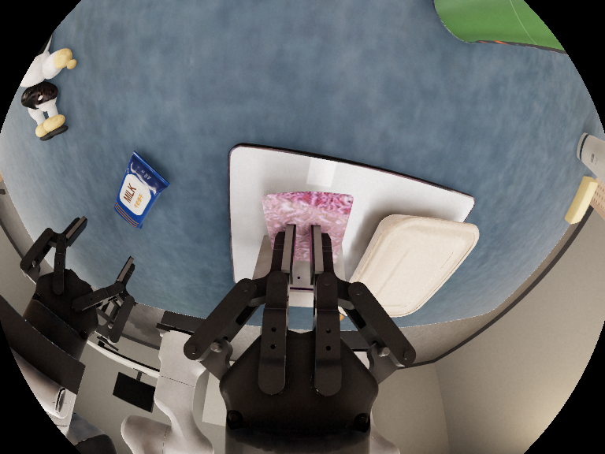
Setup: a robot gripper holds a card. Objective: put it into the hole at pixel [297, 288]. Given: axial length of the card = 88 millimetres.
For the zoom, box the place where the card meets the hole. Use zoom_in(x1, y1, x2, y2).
zoom_in(200, 150, 380, 330)
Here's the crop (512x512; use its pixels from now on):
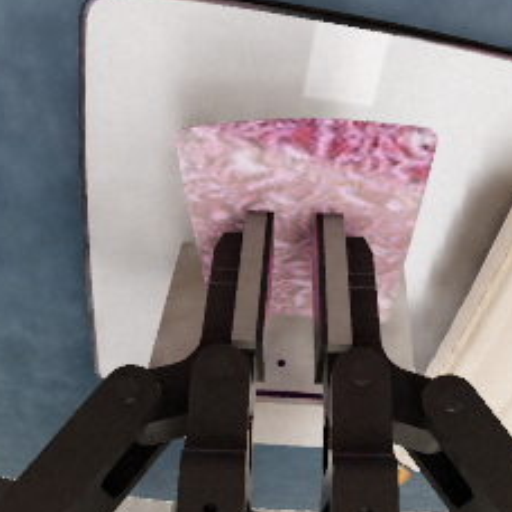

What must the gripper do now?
Tilt the card's rear end 13 degrees away from the camera, pivoting on its leading end. Shift the card 6.5 mm left and 16.2 mm towards the camera. Then slide it straight in.
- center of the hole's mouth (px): (278, 393)
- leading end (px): (300, 316)
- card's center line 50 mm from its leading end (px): (303, 226)
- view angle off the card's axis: 28 degrees
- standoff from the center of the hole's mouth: 21.1 mm
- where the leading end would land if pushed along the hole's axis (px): (298, 356)
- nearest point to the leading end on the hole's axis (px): (278, 356)
